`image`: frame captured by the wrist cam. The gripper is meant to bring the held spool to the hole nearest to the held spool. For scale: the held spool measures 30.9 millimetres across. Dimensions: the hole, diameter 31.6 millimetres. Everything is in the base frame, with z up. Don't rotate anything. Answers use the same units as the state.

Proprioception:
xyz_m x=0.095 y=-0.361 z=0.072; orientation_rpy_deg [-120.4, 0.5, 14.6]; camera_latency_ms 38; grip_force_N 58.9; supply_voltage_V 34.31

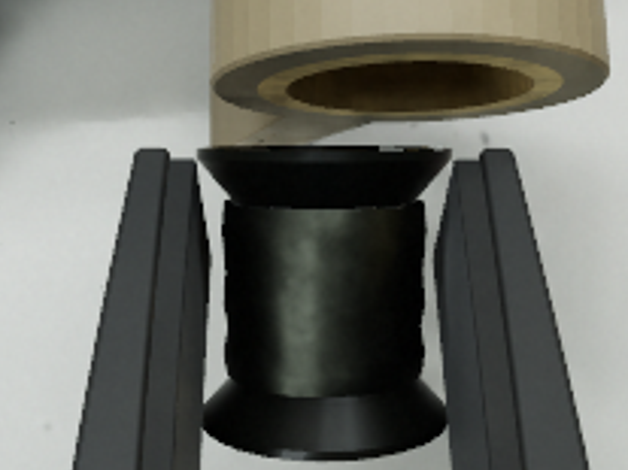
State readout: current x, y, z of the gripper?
x=0.095 y=-0.361 z=0.072
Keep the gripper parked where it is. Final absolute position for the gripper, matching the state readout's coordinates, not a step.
x=0.095 y=-0.361 z=0.072
